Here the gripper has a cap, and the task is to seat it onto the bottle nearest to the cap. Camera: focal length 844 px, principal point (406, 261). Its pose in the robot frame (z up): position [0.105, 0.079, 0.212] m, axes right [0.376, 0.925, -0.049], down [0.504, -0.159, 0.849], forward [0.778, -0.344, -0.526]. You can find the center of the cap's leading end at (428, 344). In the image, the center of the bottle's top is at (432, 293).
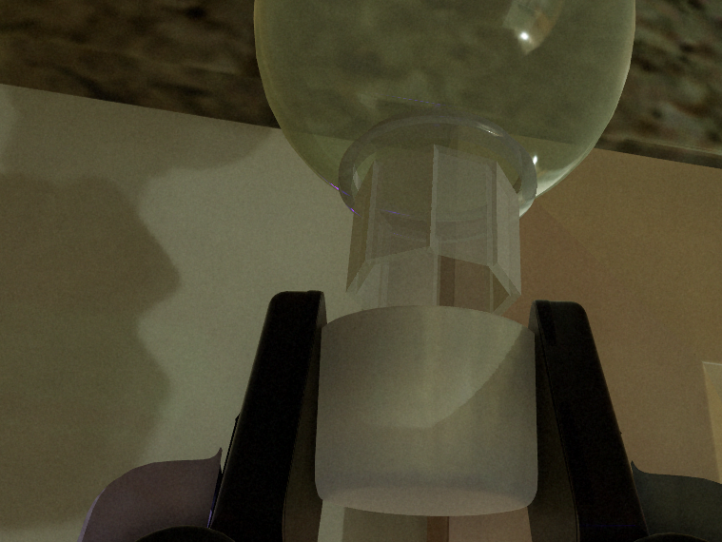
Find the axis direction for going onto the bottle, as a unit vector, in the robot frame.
[0.00, 0.00, -1.00]
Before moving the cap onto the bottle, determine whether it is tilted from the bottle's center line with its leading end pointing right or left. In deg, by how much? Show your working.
Leading end at (428, 344)
10 mm back along its center line: (425, 423)
If it were straight, that would be at (425, 420)
The difference has a component of 1.0 px right
At about 8.33 px/mm, that's 1.0 / 8.33 = 0.1 mm
Its rear end leans asin(0.1 / 10) = 1° that way, so its leading end points left
Answer: 1 degree left
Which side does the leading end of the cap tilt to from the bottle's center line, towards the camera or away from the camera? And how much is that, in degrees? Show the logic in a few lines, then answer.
If it were straight, the cap would be seen about 64° from end-on
It's seen about 71° from end-on
Its rear end leans 71 - 64 = 7° away from the camera, so its leading end points towards the camera
Answer: 7 degrees towards
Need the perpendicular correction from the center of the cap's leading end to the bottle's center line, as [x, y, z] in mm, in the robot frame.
[0.3, 0.3, 0.0]
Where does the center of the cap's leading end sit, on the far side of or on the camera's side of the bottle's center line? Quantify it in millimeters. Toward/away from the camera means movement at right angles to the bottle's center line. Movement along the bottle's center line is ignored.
0.1 mm to the camera's side
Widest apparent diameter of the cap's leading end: 224 px
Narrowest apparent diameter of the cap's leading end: 72 px
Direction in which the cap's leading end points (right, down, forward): [0.04, -0.91, 0.41]
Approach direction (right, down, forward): [0.05, -0.85, 0.53]
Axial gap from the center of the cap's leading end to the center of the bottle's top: 7.4 mm
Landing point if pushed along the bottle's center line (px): (430, 293)
